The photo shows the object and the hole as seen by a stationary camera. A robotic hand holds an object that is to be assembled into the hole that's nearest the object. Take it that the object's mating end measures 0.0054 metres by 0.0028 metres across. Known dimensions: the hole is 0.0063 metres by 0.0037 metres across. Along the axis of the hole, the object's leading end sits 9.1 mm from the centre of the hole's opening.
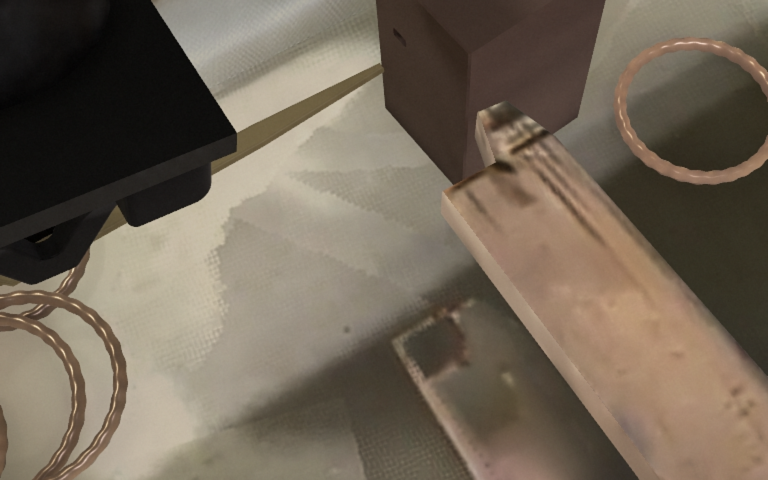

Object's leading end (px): (382, 67)
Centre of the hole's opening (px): (399, 37)
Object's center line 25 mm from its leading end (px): (308, 107)
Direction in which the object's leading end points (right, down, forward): [0.85, -0.50, 0.19]
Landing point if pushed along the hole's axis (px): (406, 51)
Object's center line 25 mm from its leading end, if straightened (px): (311, 112)
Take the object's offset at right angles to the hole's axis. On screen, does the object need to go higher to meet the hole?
Yes
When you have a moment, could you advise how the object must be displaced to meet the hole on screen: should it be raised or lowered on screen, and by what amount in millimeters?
Raised, 4.5 mm
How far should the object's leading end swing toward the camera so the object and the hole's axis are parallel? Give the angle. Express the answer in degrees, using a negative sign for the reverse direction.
-2.2
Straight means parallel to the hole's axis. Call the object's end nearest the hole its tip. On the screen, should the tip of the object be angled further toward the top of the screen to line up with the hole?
Yes
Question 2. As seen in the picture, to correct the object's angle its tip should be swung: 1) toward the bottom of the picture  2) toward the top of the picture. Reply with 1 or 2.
2
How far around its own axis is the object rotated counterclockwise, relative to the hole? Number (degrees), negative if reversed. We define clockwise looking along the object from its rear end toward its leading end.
0.9
